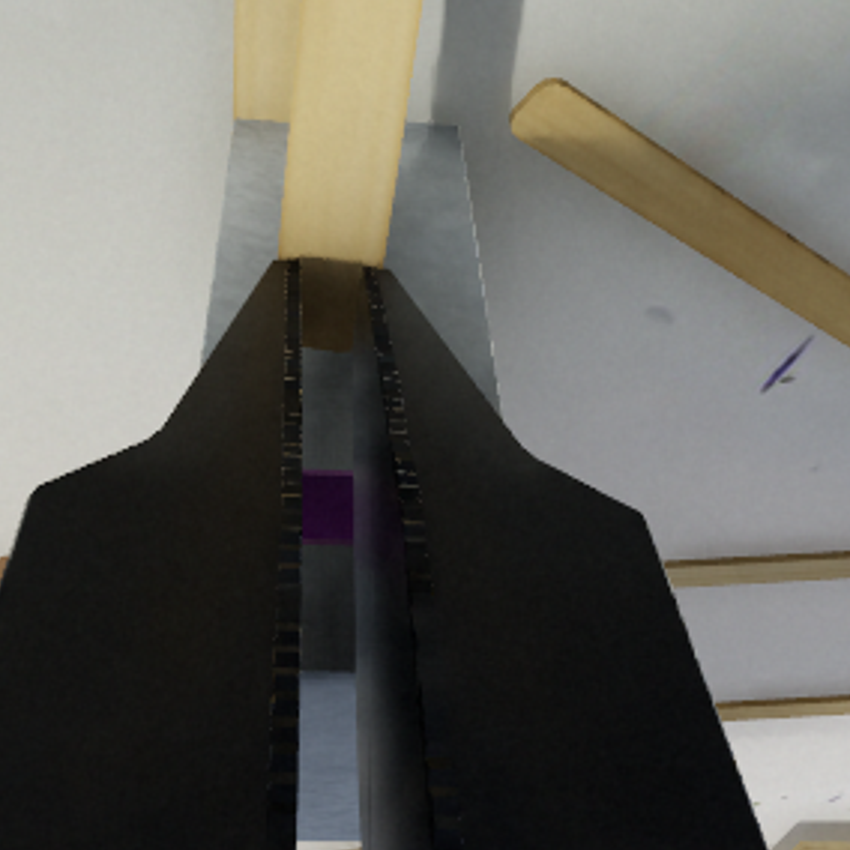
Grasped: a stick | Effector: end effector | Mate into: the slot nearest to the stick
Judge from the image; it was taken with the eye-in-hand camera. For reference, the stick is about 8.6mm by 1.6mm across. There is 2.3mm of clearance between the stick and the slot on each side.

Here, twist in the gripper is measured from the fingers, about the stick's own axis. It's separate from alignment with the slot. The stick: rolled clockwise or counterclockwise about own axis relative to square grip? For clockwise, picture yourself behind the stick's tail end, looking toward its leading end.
Clockwise

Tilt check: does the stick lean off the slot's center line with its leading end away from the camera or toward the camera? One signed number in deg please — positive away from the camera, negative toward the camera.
-14

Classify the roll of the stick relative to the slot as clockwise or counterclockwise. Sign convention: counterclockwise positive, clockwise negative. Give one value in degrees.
-7

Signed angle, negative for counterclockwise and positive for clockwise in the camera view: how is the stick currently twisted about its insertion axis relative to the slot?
7°

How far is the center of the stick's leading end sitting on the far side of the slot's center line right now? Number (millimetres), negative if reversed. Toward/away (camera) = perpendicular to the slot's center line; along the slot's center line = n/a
9.7

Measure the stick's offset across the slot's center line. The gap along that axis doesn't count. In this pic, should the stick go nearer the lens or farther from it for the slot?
Nearer

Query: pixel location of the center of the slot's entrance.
x=344, y=506

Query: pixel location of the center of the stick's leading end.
x=320, y=344

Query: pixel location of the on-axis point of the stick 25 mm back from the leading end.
x=354, y=65

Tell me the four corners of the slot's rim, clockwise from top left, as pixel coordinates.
x=268, y=472, x=418, y=478, x=423, y=542, x=264, y=536

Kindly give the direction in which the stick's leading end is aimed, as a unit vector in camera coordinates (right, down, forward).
[-0.14, 0.87, 0.47]

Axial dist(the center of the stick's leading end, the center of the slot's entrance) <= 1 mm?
No

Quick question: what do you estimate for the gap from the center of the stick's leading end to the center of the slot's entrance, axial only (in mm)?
9.2 mm

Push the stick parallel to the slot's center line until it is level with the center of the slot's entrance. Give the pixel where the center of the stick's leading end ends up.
x=312, y=410

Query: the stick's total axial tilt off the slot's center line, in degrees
14°
